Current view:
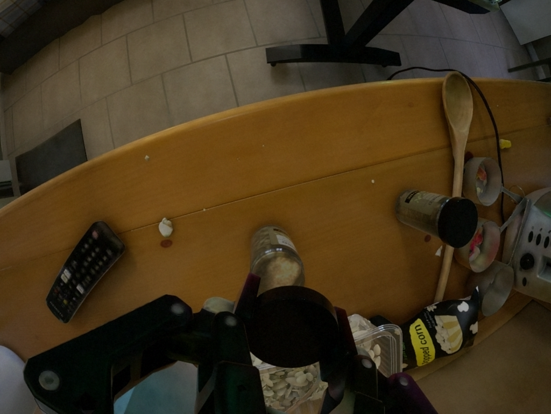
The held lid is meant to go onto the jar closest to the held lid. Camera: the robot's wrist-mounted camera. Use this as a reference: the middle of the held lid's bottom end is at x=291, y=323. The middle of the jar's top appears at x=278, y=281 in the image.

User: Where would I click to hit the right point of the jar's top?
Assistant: x=304, y=275
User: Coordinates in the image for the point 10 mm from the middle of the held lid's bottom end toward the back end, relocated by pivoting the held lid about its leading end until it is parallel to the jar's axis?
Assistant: x=294, y=336
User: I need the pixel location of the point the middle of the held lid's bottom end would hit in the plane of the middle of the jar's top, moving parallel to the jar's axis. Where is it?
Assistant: x=279, y=276
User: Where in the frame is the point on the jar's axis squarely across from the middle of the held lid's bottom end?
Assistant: x=290, y=330
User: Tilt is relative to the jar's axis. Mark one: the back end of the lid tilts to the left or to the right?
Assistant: left
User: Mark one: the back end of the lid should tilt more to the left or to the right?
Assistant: right
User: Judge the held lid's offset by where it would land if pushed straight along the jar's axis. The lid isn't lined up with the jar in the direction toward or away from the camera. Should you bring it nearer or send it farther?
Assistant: Farther
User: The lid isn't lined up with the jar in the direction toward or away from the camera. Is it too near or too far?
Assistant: Too near
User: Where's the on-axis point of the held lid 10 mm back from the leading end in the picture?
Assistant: x=290, y=336
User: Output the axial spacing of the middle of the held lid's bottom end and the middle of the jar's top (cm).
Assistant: 5.38 cm
